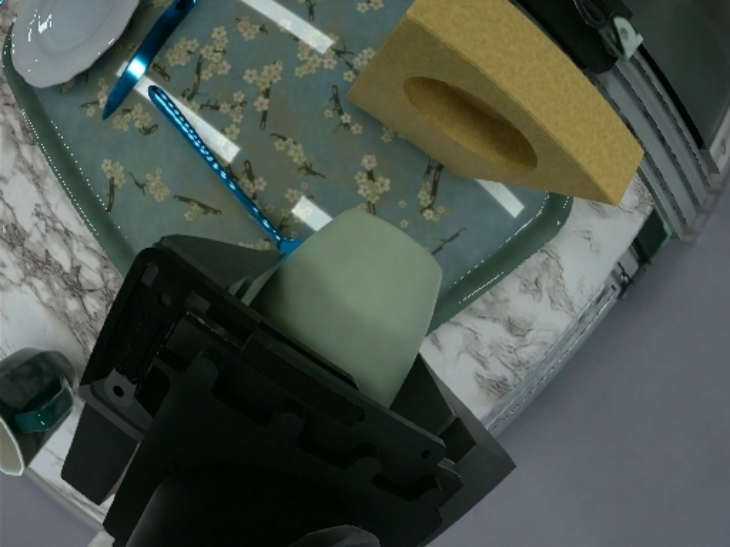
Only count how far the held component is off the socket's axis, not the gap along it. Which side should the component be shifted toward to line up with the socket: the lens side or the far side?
the lens side

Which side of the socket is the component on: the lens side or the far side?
the far side

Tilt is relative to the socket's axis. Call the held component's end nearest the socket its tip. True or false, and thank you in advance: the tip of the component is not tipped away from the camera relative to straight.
False
